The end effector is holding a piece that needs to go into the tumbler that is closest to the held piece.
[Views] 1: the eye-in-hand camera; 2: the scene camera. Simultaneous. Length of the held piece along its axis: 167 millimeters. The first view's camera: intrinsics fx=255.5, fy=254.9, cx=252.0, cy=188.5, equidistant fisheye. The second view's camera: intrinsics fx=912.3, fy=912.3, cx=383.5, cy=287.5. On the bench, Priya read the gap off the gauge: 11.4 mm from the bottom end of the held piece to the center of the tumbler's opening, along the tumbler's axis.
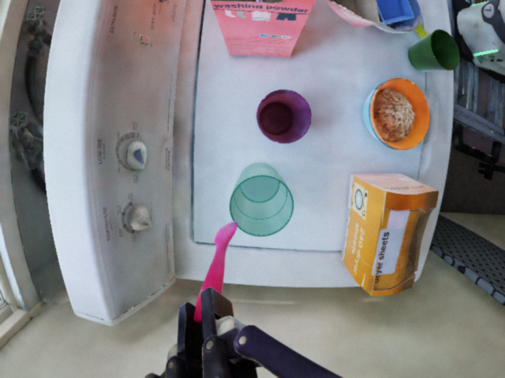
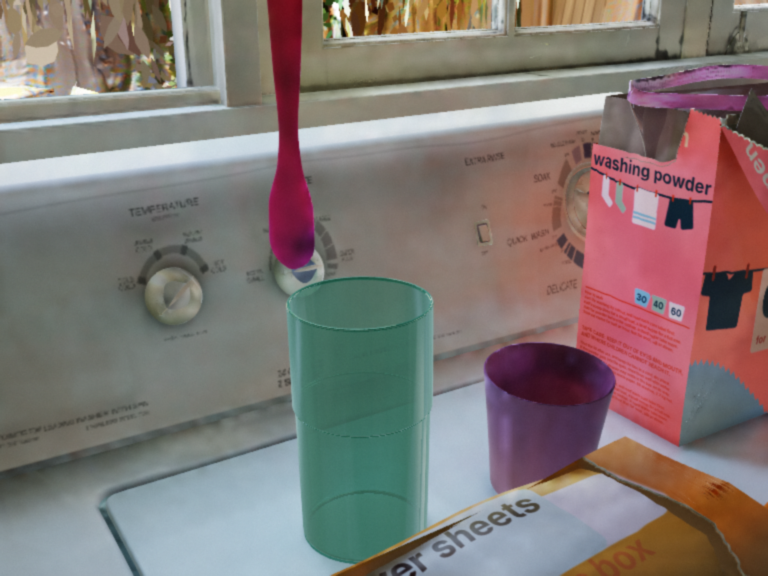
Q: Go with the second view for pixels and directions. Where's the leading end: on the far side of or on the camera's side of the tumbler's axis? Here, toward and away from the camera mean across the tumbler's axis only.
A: far side

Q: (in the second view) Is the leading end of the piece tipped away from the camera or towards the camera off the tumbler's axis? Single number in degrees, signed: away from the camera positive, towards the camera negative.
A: +0.3
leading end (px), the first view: x=228, y=224
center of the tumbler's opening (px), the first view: x=261, y=206
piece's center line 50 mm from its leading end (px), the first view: x=223, y=241
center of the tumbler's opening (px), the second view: x=359, y=301
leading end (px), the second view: x=292, y=268
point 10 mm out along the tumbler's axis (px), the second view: x=359, y=284
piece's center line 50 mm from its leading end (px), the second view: x=289, y=178
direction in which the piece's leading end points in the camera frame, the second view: [0.00, 0.94, 0.35]
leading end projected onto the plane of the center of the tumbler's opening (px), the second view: x=293, y=288
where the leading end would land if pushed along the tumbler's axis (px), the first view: x=229, y=220
